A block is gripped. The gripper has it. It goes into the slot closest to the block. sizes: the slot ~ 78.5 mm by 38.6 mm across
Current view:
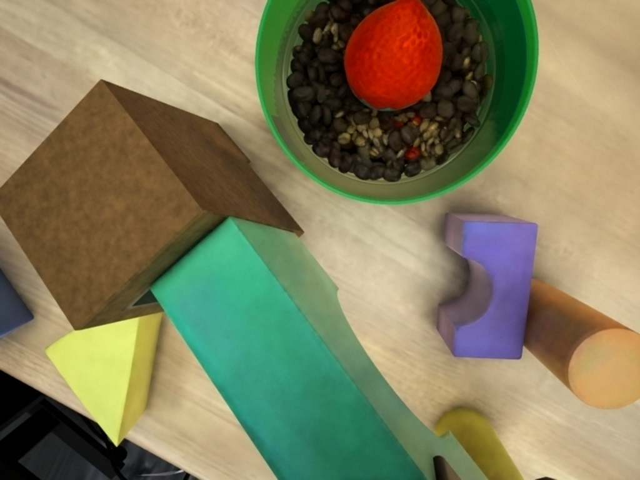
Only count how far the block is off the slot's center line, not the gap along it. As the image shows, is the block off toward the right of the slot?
Yes

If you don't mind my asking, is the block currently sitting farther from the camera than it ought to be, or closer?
closer

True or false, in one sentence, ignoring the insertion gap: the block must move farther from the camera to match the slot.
True, it must move farther from the camera.
